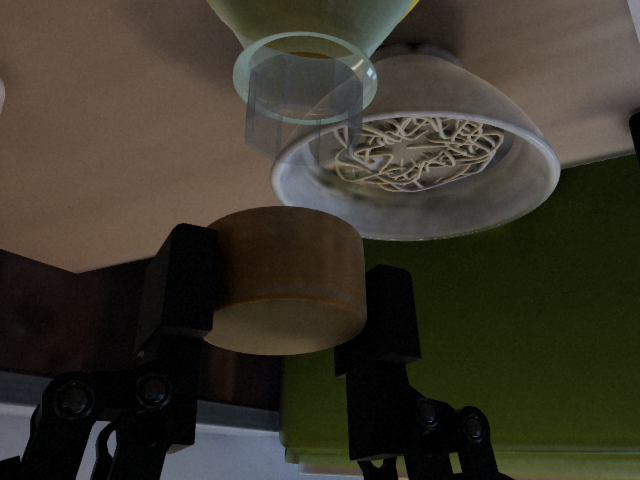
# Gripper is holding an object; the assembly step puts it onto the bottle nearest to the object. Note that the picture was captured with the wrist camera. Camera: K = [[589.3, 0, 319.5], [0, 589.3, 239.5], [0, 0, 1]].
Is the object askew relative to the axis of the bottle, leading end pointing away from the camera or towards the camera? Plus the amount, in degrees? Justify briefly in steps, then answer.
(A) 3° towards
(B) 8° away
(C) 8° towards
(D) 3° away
If it were straight, the object would be seen about 70° from end-on
It's seen about 62° from end-on
Its back end leans 70 - 62 = 8° towards the camera, so its leading end points away from the camera
Answer: B
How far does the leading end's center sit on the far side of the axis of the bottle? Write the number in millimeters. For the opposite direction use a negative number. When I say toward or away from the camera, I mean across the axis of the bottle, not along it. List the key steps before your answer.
Leading end at x=279, y=248, bottle at x=301, y=138
Gap along the axis ≈ 27.4 mm
Pushed straight on, it lands at x=288, y=124
Its miss has a component of 12.9 px towards the camera
Scale that way ≈ 2.53 px/mm
Offset = 12.9 / 2.53 = 5.1 mm
Answer: -5.1
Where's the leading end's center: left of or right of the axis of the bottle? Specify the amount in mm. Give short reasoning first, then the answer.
Leading end at x=279, y=248, bottle at x=301, y=138
Gap along the axis ≈ 27.4 mm
Pushed straight on, it lands at x=288, y=124
Its miss has a component of 14.0 px left
Scale that way ≈ 4.77 px/mm
Offset = 14.0 / 4.77 = 2.9 mm
Answer: 2.9 mm left
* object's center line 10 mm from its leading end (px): x=280, y=297
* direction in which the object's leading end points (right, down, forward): [-0.05, -0.88, 0.48]
